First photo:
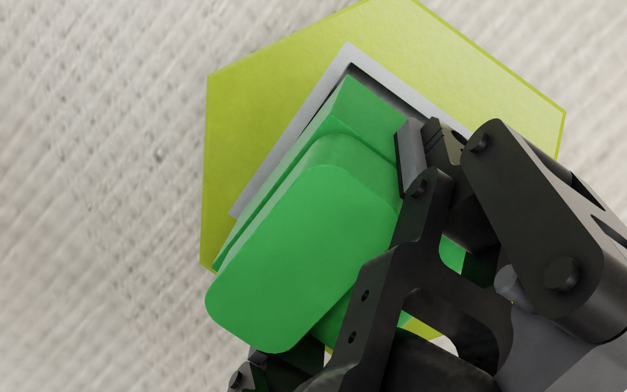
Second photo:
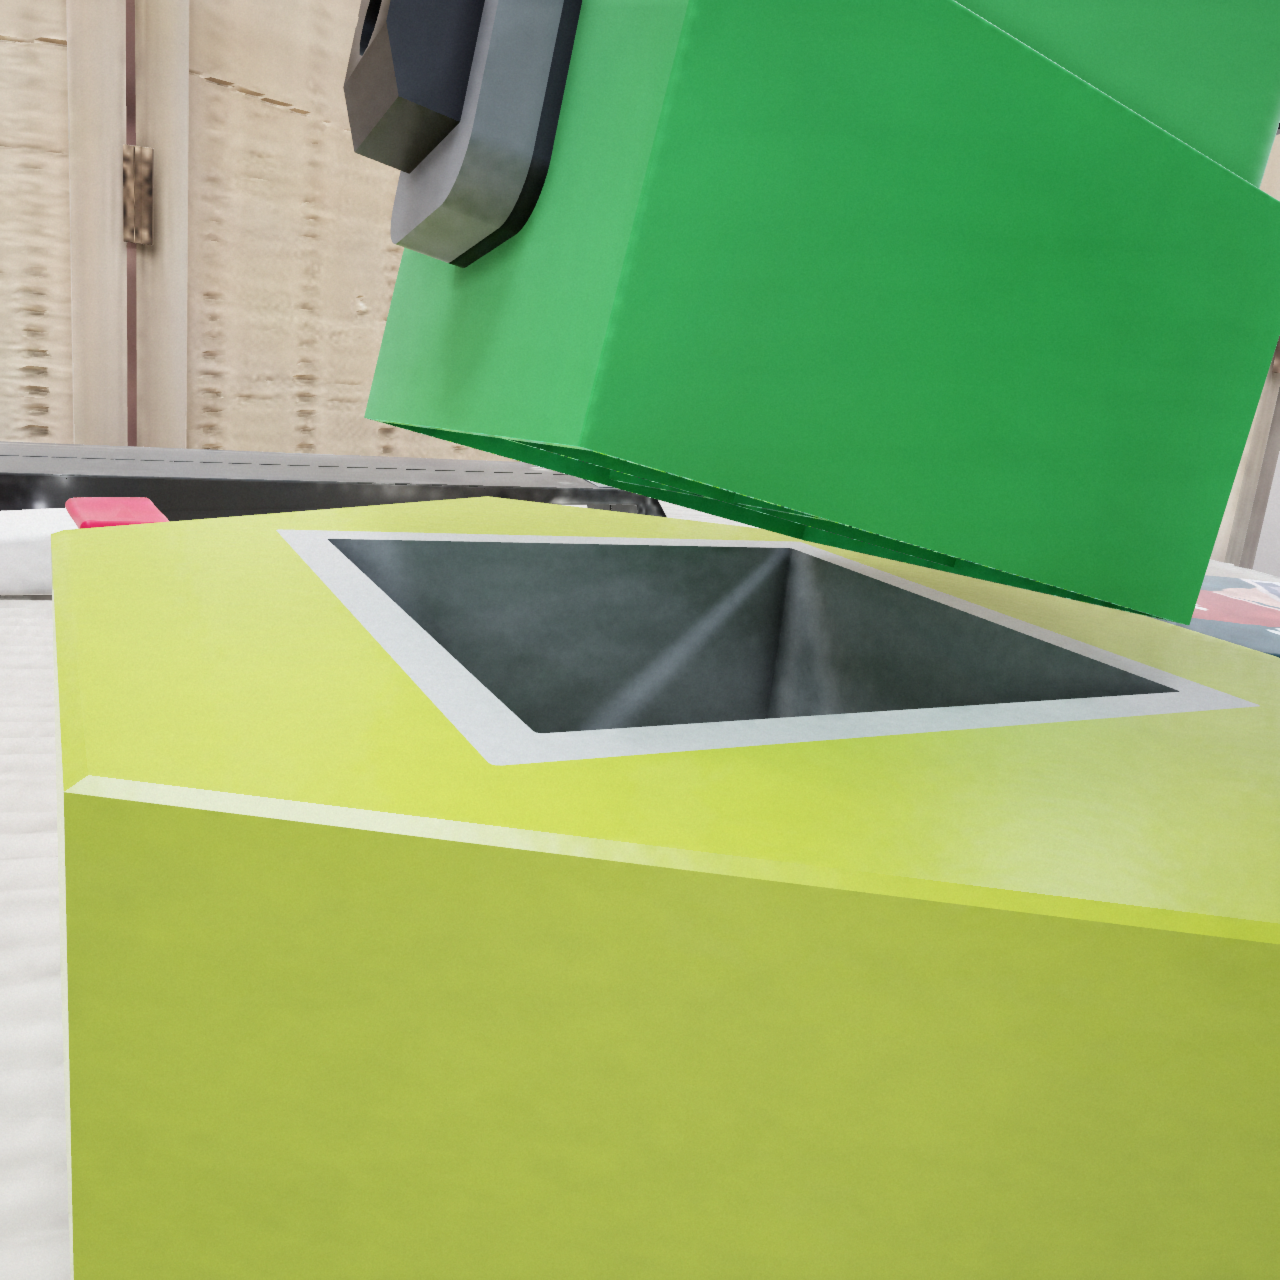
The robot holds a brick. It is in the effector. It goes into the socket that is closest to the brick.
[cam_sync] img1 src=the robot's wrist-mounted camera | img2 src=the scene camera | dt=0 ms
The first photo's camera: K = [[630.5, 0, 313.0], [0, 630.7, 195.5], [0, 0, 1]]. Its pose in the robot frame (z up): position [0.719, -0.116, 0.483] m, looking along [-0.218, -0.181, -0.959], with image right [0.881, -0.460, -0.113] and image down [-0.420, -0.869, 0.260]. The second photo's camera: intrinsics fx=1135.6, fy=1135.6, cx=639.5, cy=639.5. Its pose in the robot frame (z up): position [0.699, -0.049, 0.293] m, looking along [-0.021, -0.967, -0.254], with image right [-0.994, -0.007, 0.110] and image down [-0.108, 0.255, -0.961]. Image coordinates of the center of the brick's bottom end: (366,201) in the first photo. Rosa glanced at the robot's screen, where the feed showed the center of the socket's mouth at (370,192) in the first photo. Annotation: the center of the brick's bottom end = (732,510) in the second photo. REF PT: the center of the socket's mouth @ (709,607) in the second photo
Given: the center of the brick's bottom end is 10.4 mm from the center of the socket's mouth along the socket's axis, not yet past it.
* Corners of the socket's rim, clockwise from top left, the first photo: (350,61), (504,174), (389,312), (245,210)
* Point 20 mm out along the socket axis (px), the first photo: (369,208)
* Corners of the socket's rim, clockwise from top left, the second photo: (325,538), (790,547), (1183,692), (535,733)
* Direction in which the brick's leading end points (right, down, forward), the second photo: [-0.25, 0.96, 0.09]
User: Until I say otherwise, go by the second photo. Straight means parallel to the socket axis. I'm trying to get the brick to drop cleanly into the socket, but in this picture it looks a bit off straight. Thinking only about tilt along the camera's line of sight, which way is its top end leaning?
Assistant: Away from the camera
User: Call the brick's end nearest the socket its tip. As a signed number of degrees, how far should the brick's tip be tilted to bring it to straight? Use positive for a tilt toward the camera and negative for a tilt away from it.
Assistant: -10°
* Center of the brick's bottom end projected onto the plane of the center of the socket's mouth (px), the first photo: (367,193)
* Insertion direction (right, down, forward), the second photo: [-0.11, 0.96, 0.25]
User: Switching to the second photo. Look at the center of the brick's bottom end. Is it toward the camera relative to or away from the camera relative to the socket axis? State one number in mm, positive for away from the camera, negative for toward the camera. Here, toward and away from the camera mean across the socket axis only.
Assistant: -0.2
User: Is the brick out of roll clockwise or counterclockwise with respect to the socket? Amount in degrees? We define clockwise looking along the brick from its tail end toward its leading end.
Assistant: Clockwise, 2°
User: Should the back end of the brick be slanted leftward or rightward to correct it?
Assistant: It should be slanted leftward.
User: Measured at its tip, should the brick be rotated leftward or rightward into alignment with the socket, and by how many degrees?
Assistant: Rightward, 8°
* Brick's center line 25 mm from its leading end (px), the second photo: (797,266)
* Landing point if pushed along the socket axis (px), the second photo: (719,609)
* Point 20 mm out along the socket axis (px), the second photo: (734,413)
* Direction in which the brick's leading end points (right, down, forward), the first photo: [0.17, -0.45, 0.88]
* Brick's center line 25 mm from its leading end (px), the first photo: (359,239)
